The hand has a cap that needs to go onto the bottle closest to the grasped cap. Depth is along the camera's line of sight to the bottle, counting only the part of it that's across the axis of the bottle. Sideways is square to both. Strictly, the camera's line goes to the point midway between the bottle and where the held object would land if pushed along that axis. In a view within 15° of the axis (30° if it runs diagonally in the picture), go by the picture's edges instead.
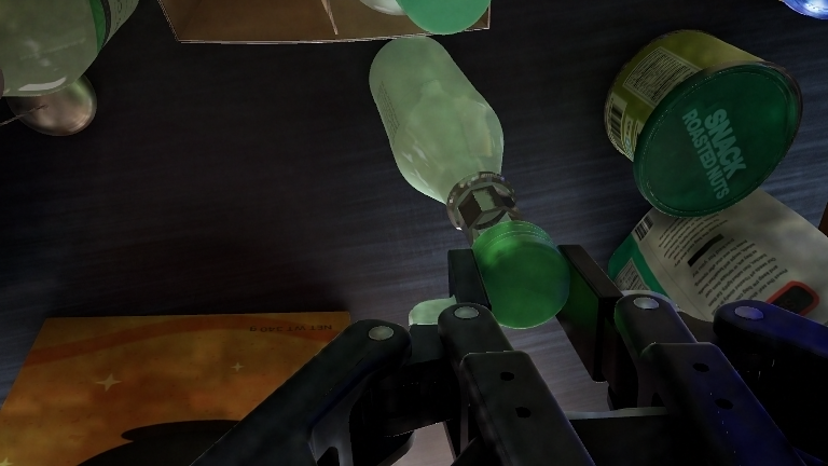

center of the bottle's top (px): (496, 231)
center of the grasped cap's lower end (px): (510, 260)
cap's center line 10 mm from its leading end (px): (518, 275)
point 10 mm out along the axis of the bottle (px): (505, 248)
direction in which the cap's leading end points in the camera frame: [-0.06, -0.35, 0.93]
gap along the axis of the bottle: 30.8 mm
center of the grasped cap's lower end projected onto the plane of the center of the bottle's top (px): (480, 206)
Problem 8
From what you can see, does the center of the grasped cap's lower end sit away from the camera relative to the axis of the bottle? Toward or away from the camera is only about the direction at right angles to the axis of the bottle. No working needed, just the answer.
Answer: no
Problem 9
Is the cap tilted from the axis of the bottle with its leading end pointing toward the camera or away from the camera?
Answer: away
